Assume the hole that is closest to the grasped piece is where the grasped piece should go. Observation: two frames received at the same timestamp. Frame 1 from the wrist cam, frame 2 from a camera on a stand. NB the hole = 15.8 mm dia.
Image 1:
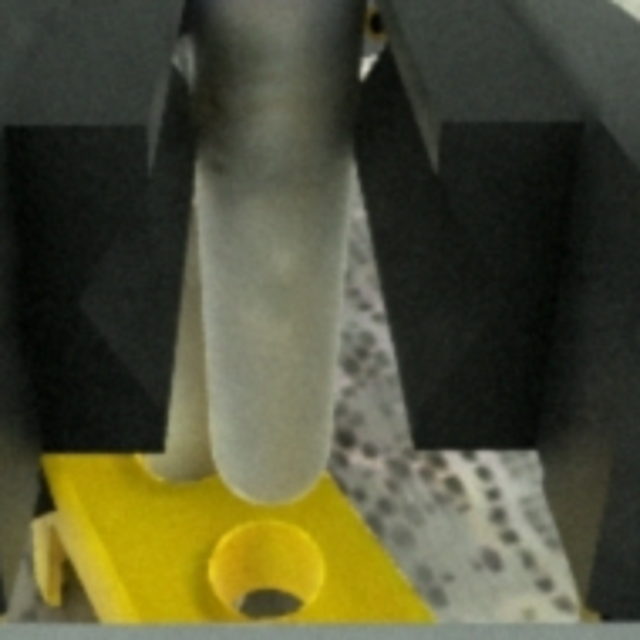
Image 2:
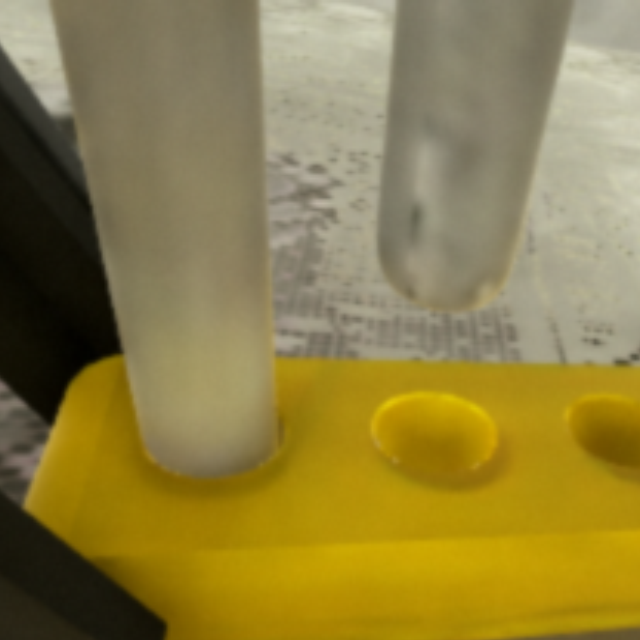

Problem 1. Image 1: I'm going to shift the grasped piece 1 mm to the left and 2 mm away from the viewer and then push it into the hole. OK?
Not yet. That move goes the wrong way. Shift the grasped piece 1 mm to the left and 2 mm toward the viewer. Then slide it straight in.
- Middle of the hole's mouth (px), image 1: [267, 568]
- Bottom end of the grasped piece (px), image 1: [270, 471]
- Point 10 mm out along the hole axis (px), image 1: [266, 526]
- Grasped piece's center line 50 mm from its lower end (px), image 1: [274, 179]
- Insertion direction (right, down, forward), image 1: [0.02, 0.76, 0.65]
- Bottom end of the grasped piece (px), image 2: [439, 290]
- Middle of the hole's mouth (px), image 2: [435, 429]
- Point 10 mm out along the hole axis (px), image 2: [444, 367]
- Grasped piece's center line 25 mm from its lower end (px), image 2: [476, 58]
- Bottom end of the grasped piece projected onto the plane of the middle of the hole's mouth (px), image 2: [423, 422]
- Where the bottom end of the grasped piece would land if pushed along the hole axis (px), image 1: [271, 556]
